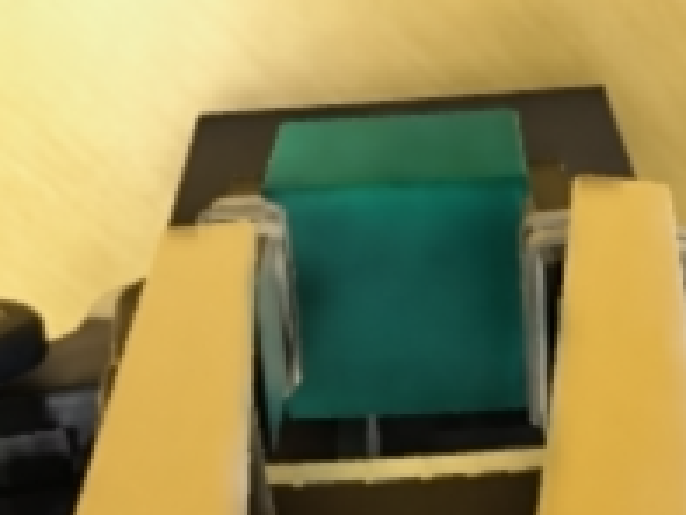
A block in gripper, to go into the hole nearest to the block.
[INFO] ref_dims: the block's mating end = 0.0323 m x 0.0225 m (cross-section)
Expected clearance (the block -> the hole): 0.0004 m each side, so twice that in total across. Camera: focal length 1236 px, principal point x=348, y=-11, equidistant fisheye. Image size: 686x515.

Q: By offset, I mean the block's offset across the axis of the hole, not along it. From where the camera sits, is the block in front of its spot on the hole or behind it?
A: behind

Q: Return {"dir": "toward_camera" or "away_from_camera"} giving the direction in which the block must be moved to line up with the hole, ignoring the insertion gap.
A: {"dir": "toward_camera"}

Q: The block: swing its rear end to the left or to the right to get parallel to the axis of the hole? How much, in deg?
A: 0°

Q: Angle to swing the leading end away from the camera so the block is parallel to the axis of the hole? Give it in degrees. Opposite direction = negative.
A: 7

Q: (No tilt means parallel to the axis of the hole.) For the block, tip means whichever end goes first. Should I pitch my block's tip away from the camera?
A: Yes.

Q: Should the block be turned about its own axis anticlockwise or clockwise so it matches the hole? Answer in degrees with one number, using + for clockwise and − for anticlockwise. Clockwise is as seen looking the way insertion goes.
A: -2
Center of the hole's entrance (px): x=486, y=391
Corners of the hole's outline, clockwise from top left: x=369, y=347, x=592, y=330, x=616, y=437, x=367, y=456
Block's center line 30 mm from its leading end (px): x=396, y=175
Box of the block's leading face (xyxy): [287, 321, 533, 420]
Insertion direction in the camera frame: [0.09, 0.92, 0.38]
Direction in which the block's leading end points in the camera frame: [0.09, 0.96, 0.27]
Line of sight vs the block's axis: 56°
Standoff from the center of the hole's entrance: 3.9 mm
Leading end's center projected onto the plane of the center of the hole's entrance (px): x=413, y=390
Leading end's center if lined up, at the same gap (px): x=485, y=370
